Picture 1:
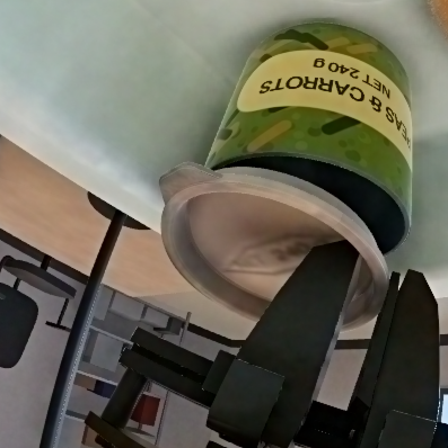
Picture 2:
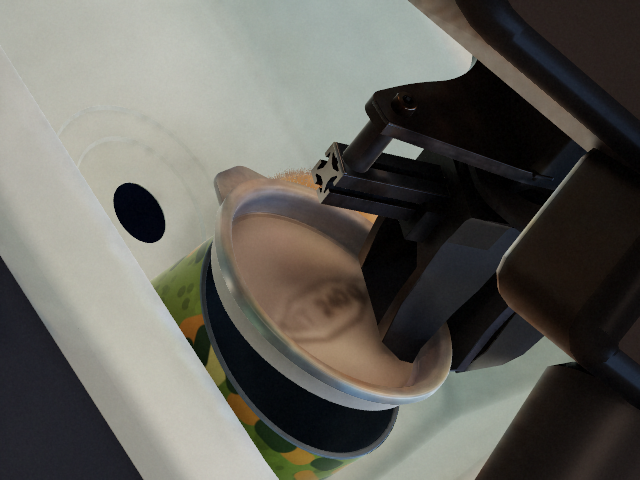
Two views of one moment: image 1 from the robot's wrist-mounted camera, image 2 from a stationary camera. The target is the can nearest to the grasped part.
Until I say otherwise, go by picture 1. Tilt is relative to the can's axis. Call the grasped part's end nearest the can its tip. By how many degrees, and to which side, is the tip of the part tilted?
7° to the right
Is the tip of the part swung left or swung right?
It's swung right.
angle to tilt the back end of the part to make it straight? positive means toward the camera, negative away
-11°
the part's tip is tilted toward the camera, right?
no
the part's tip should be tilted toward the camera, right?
yes
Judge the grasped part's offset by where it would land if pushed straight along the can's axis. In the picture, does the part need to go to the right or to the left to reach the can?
It needs to go to the right.
